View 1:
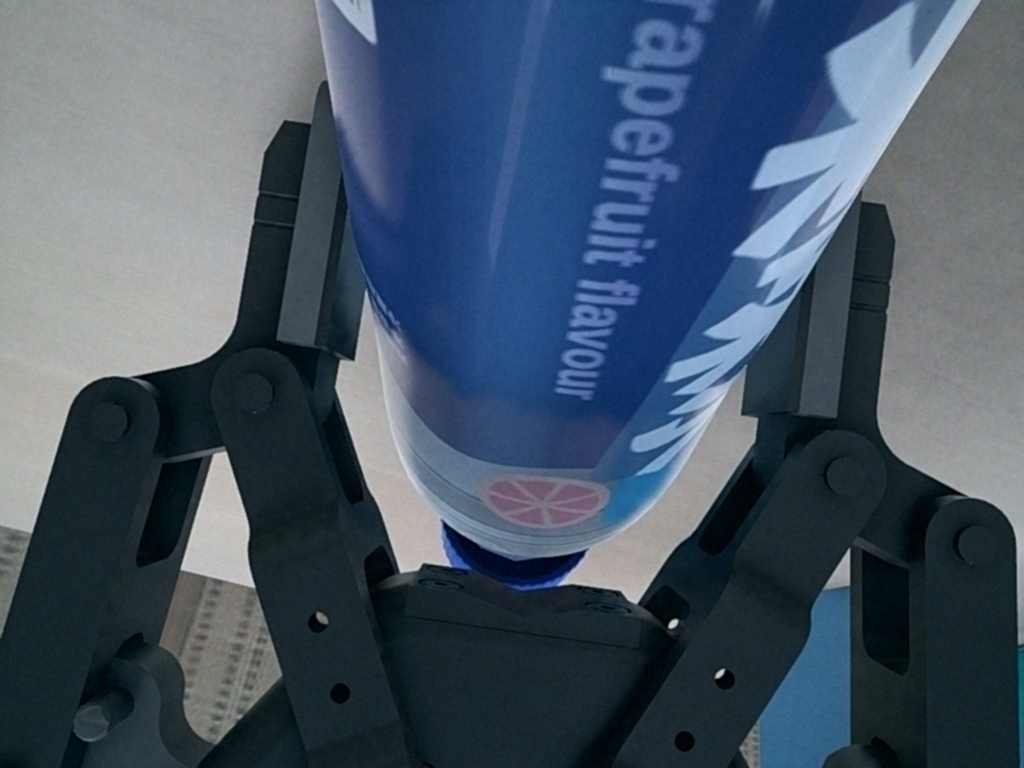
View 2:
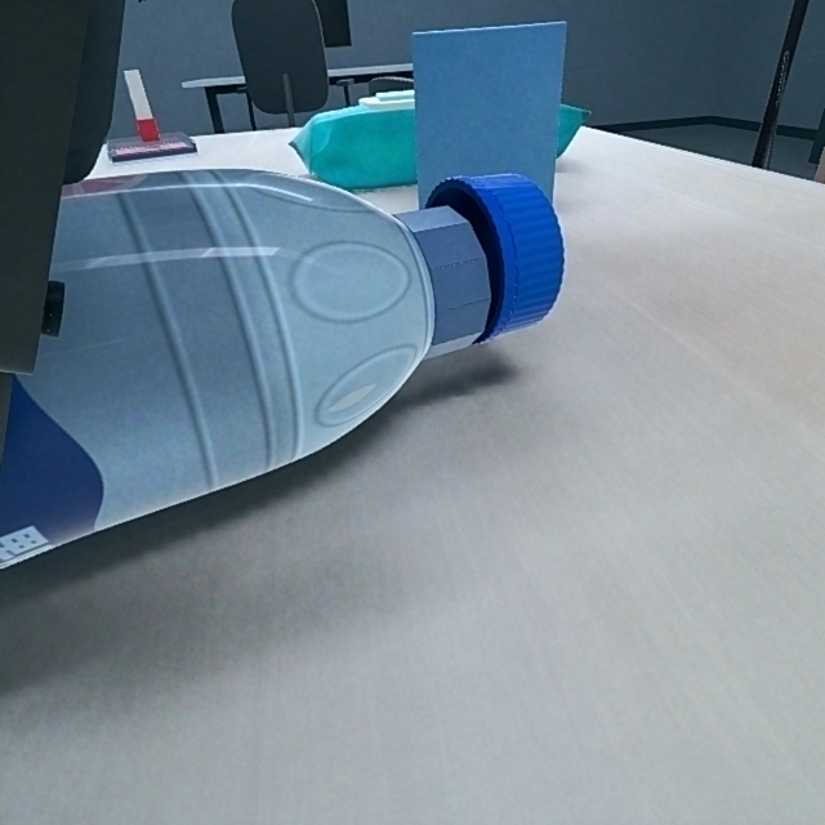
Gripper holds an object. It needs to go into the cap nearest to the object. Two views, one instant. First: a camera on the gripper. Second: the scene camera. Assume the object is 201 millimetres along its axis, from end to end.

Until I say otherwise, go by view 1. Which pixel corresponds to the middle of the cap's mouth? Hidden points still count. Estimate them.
(519, 508)
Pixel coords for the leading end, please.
(522, 494)
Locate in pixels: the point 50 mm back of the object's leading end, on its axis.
(539, 406)
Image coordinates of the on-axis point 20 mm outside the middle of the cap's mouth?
(530, 479)
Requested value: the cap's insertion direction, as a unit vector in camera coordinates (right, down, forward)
[-0.12, 0.48, 0.87]
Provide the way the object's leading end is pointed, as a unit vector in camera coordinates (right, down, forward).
[-0.06, 0.48, 0.88]
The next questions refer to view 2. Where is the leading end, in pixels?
(448, 279)
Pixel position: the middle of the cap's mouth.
(457, 265)
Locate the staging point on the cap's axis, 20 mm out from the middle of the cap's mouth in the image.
(386, 280)
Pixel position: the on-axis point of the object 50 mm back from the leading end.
(256, 323)
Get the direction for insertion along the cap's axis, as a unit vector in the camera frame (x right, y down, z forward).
[0.89, -0.28, 0.37]
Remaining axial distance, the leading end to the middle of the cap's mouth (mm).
2.8 mm
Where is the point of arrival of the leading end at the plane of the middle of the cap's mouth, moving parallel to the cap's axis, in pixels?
(457, 277)
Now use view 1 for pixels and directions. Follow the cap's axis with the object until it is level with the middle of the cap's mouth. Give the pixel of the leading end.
(520, 498)
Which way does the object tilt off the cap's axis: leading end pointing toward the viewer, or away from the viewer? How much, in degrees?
away, 1°
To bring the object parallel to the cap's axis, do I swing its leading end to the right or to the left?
left
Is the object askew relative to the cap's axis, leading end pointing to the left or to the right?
right
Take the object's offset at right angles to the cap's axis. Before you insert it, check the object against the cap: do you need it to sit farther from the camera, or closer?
Closer
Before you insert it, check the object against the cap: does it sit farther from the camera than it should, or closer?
Farther
